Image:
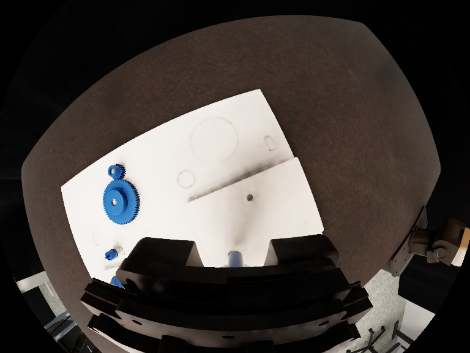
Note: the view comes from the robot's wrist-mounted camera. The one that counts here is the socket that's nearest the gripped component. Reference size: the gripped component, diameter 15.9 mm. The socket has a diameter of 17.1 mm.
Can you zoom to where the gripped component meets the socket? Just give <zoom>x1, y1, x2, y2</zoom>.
<zoom>190, 200, 290, 300</zoom>
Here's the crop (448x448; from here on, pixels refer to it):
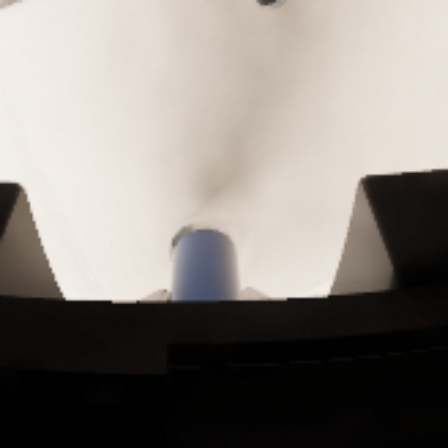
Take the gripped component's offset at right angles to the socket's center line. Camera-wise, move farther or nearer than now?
Farther
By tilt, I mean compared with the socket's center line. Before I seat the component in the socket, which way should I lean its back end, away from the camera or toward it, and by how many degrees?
Toward the camera, by 3.5 degrees.
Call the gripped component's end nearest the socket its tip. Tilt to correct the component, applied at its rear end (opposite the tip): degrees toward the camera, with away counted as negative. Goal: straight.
3.5°
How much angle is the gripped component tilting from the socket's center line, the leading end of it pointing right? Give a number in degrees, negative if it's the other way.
+4.1
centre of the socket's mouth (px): (202, 250)
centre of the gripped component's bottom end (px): (205, 256)
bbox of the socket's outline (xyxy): [170, 221, 234, 278]
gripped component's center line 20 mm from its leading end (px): (205, 295)
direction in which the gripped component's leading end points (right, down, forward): [0.00, 0.01, 1.00]
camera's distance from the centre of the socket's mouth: 20.8 cm
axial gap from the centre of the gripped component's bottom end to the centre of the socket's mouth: 0.017 m
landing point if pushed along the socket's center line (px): (201, 233)
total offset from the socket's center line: 0.005 m
